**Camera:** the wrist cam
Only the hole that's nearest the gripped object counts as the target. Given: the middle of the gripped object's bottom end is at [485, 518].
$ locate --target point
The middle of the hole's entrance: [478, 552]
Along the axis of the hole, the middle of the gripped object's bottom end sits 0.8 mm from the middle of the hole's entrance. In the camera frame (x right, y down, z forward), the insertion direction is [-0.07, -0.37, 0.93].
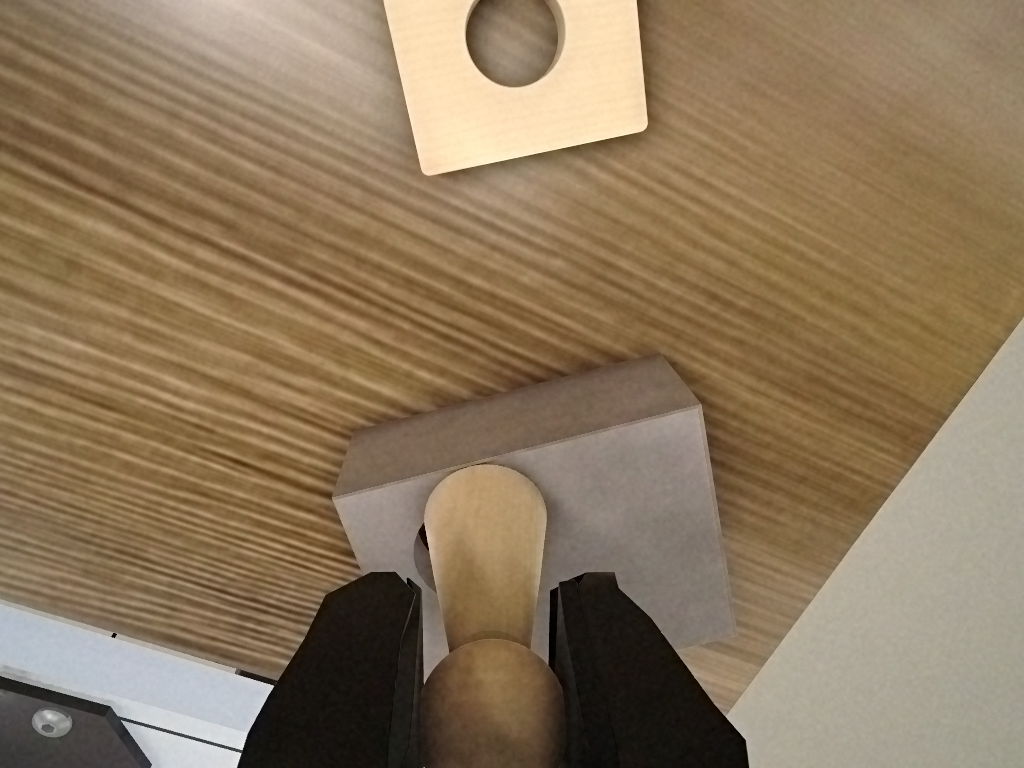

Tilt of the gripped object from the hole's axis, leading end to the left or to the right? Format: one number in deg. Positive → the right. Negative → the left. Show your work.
Leading end at [485, 518]
50 mm back along its center line: [492, 720]
If it were straight, that would be at [497, 724]
The difference has a component of 4.9 px to the left
At about 7.53 px/mm, that's 4.9 / 7.53 = 0.7 mm
Its back end leans asin(0.7 / 50) = 1° that way, so its leading end points to the right
=> 1
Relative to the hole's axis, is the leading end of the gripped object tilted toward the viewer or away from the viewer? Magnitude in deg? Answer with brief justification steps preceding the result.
If it were straight, the gripped object would be seen about 33° from end-on
It's seen about 32° from end-on
Its back end leans 33 - 32 = 1° toward the viewer, so its leading end points away from the viewer
=> Away, 1°
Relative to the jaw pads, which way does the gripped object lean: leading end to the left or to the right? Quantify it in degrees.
0°
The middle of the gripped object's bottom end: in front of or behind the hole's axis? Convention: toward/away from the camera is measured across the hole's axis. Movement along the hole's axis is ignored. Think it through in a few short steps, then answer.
Leading end at [485, 518], hole at [478, 552]
Gap along the axis ≈ 0.8 mm
Pushed straight in, it lands at [485, 516]
Its miss has a component of 35.9 px toward the viewer
Scale that way ≈ 4.18 px/mm
Offset = 35.9 / 4.18 = 8.6 mm
=> In front
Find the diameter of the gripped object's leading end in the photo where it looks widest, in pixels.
122 px
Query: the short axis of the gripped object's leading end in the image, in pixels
105 px
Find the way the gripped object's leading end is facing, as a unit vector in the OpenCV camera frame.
[-0.05, -0.36, 0.93]
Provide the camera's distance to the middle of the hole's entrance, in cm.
14.7 cm
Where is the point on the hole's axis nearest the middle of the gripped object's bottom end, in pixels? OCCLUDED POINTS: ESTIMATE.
[478, 554]
